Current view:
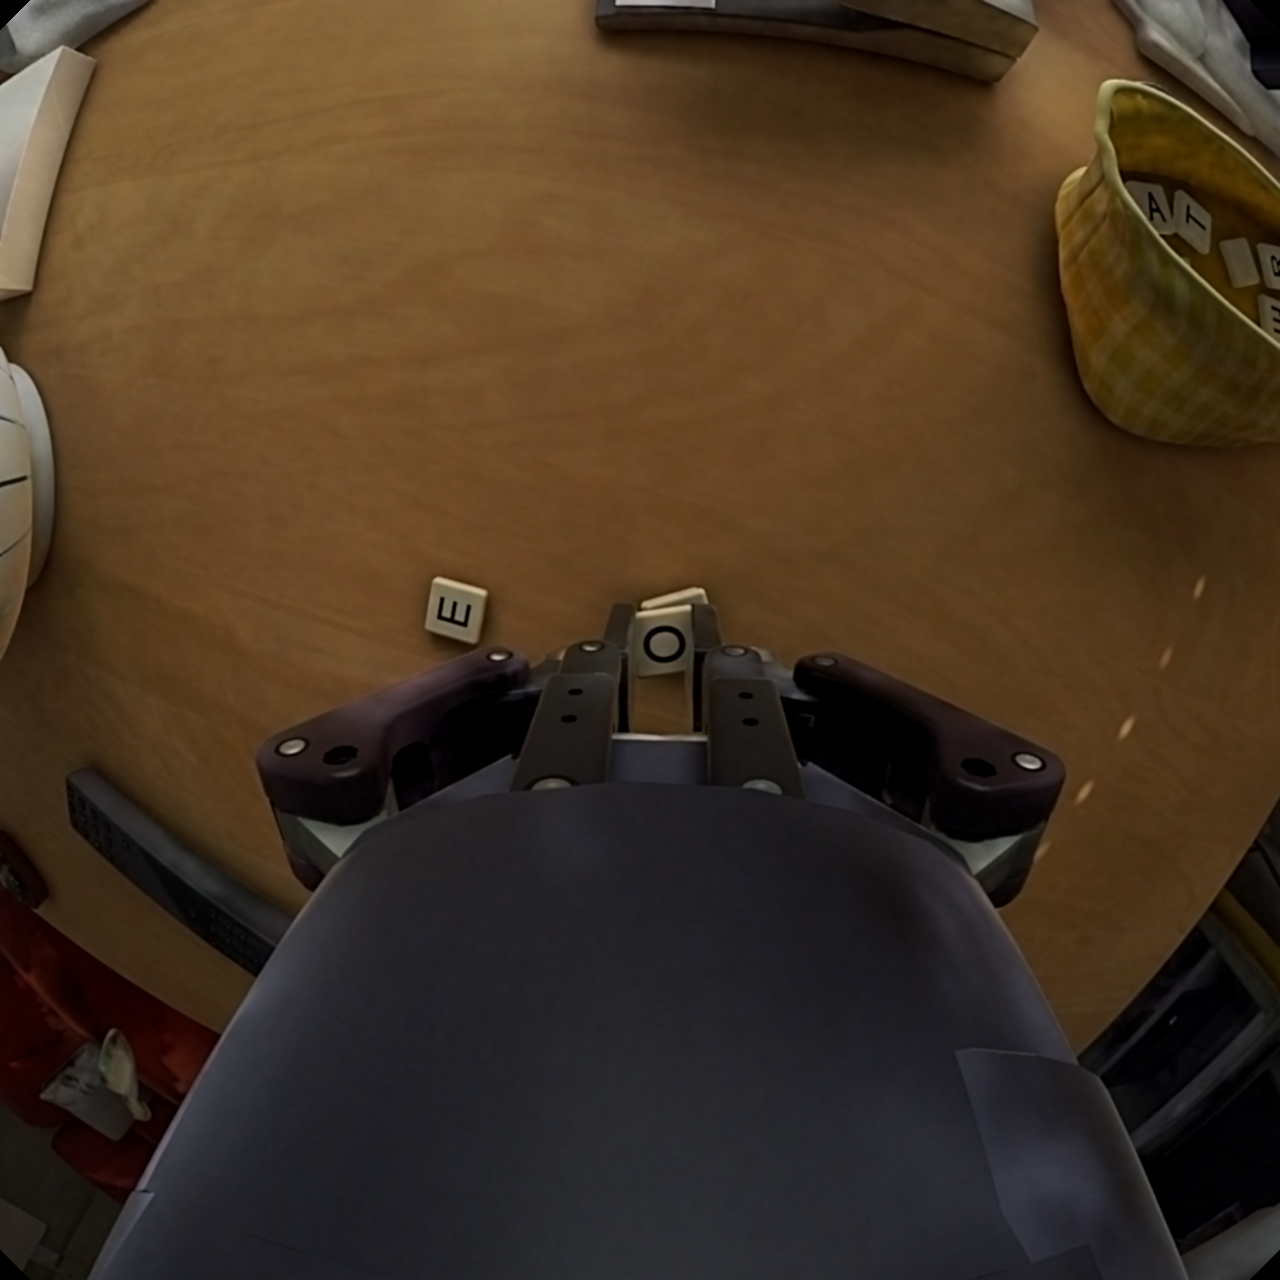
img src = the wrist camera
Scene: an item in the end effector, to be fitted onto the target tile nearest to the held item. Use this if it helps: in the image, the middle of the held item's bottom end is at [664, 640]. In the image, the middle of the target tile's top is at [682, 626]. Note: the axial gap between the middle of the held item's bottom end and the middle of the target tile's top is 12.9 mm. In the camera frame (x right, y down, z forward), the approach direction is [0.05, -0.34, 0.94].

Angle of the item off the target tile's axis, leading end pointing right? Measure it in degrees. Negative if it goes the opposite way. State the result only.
0
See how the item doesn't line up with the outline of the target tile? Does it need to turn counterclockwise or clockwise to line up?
counterclockwise
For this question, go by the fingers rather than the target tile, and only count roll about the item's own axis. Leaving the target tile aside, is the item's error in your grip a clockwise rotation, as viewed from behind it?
No
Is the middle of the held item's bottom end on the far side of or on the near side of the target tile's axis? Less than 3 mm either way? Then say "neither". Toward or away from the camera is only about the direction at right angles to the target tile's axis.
neither
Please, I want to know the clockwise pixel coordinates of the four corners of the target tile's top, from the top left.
[643, 606], [704, 589], [720, 646], [661, 662]
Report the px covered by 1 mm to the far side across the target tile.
3.1
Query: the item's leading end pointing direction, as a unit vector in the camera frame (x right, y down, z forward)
[0.05, -0.27, 0.96]
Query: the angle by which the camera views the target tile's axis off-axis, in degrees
18°
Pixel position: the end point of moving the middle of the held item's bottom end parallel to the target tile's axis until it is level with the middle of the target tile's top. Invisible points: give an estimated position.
[664, 626]
